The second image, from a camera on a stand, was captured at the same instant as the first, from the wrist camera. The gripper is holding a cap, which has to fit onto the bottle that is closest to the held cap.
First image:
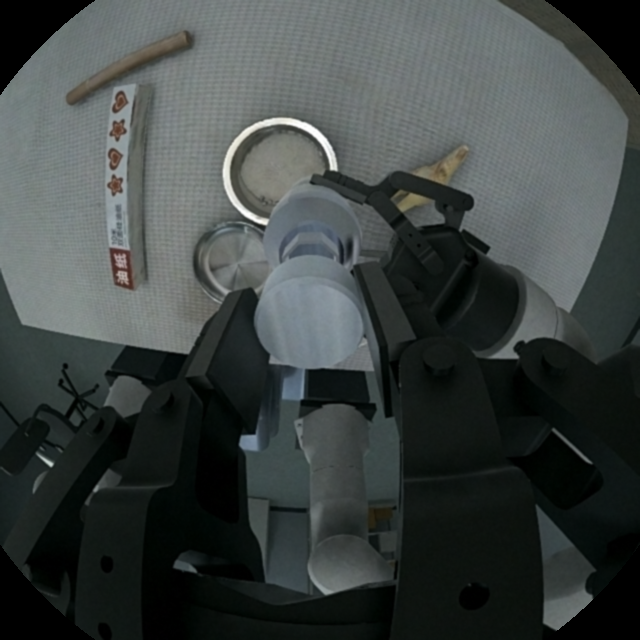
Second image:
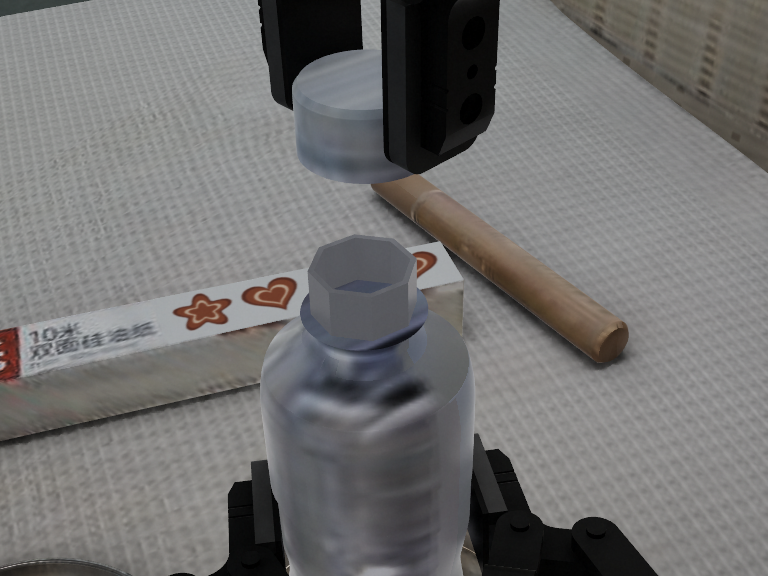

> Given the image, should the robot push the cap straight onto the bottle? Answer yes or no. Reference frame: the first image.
No. Move the cap 2.3 mm further from the camera. Then push it straight on.
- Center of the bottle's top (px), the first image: (311, 267)
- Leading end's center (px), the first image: (311, 300)
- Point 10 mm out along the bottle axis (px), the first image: (310, 277)
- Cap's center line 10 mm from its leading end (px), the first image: (310, 317)
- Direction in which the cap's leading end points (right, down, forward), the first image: [0.00, -0.56, 0.83]
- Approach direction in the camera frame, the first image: [-0.02, -0.57, 0.82]
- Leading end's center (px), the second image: (367, 147)
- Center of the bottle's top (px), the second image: (362, 264)
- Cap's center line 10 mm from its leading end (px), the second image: (366, 106)
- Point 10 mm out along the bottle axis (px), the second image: (361, 229)
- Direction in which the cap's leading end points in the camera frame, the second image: [0.02, 0.81, 0.59]
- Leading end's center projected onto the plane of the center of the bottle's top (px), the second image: (371, 262)
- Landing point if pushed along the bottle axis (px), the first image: (311, 262)
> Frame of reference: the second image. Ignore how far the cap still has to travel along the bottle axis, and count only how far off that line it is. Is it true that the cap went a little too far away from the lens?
Yes
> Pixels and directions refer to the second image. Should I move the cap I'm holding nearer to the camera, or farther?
I should move it nearer.
